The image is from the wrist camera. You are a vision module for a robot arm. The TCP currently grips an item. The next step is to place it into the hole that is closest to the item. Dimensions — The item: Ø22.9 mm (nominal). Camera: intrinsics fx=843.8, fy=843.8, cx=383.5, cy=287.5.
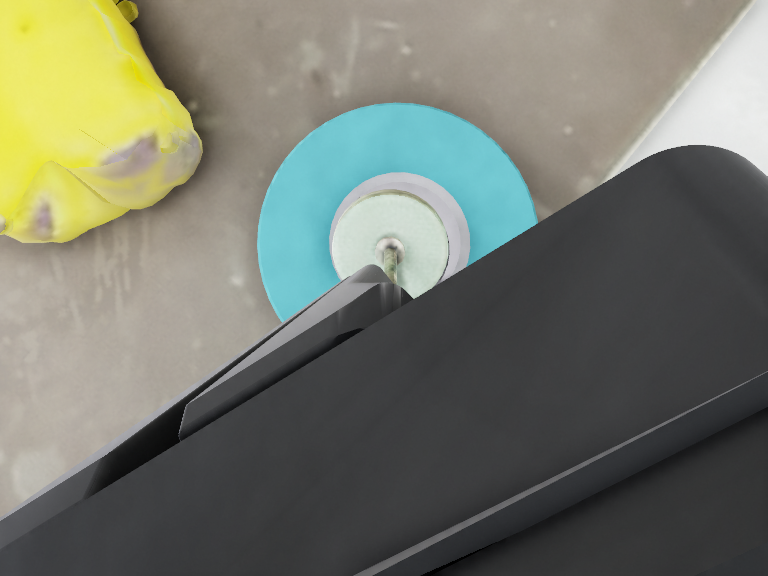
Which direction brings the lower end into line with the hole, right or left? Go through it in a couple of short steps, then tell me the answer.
Lower end at (390, 244), hole at (400, 242)
Gap along the axis ≈ 4.5 mm
Pushed straight in, it lands at (389, 246)
Its miss has a component of 10.8 px left
Scale that way ≈ 4.82 px/mm
Offset = 10.8 / 4.82 = 2.2 mm
Final answer: Right
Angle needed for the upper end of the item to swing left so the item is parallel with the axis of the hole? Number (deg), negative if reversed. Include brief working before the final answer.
Lower end at (390, 244)
10 mm back along its center line: (389, 258)
If it were straight, that would be at (394, 239)
The difference has a component of 4.6 px left
At about 5.25 px/mm, that's 4.6 / 5.25 = 0.9 mm
Its upper end leans asin(0.9 / 10) = 5° that way, so its lower end points right
Final answer: -5
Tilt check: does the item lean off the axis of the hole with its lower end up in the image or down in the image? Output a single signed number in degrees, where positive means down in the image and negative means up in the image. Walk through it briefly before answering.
Lower end at (390, 244)
10 mm back along its center line: (389, 258)
If it were straight, that would be at (394, 239)
The difference has a component of 19.3 px down in the image
At about 5.24 px/mm, that's 19.3 / 5.24 = 3.7 mm
Its upper end leans asin(3.7 / 10) = 22° that way, so its lower end points up in the image
Final answer: -22
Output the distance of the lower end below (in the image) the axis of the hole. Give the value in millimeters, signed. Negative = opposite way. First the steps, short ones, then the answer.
Lower end at (390, 244), hole at (400, 242)
Gap along the axis ≈ 4.5 mm
Pushed straight in, it lands at (389, 246)
Its miss has a component of 3.8 px down in the image
Scale that way ≈ 4.81 px/mm
Offset = 3.8 / 4.81 = 0.8 mm
Final answer: 0.8
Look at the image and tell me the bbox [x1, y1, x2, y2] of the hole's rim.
[339, 182, 460, 303]
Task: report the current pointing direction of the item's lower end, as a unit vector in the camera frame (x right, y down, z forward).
[0.04, -0.33, 0.94]
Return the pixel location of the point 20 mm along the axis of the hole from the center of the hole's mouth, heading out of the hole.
(408, 232)
